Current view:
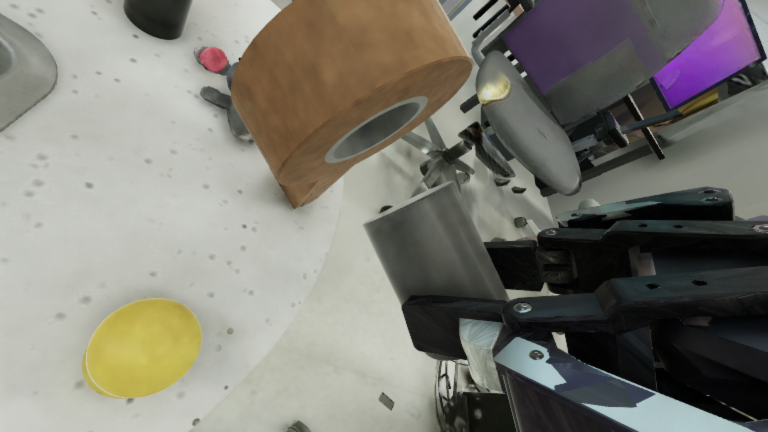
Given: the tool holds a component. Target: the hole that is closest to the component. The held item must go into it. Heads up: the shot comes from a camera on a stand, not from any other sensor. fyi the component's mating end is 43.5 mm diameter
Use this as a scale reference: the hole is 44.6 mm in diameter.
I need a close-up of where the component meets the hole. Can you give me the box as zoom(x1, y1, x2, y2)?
zoom(220, 30, 550, 360)
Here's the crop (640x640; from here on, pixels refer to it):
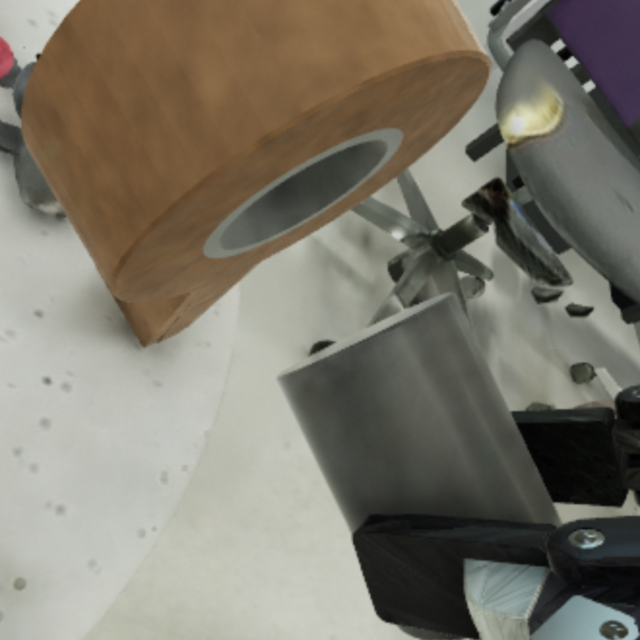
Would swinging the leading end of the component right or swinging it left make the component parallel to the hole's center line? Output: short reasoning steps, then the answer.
Leading end at (362, 333)
30 mm back along its center line: (420, 454)
If it were straight, that would be at (430, 450)
The difference has a component of 10.6 px left
At about 4.49 px/mm, that's 10.6 / 4.49 = 2.4 mm
Its back end leans asin(2.4 / 30) = 5° that way, so its leading end points right
Final answer: Left
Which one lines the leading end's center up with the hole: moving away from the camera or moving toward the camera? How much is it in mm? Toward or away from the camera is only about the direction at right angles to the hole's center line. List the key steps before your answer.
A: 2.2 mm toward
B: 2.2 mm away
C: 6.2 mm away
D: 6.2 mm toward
Leading end at (362, 333), hole at (303, 198)
Gap along the axis ≈ 33.6 mm
Pushed straight in, it lands at (286, 202)
Its miss has a component of 6.3 px toward the camera
Scale that way ≈ 1.01 px/mm
Offset = 6.3 / 1.01 = 6.2 mm
Final answer: C
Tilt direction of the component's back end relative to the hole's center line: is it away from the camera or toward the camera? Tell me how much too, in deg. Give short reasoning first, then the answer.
Leading end at (362, 333)
30 mm back along its center line: (420, 454)
If it were straight, that would be at (430, 450)
The difference has a component of 1.0 px away from the camera
At about 1.06 px/mm, that's 1.0 / 1.06 = 0.9 mm
Its back end leans asin(0.9 / 30) = 2° that way, so its leading end points toward the camera
Final answer: 2 degrees away
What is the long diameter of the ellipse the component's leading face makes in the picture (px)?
198
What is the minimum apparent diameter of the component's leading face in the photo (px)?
10
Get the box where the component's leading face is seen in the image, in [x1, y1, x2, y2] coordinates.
[274, 290, 453, 377]
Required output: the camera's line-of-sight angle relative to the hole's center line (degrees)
77
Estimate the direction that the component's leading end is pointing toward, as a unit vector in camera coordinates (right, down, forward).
[-0.44, -0.90, -0.06]
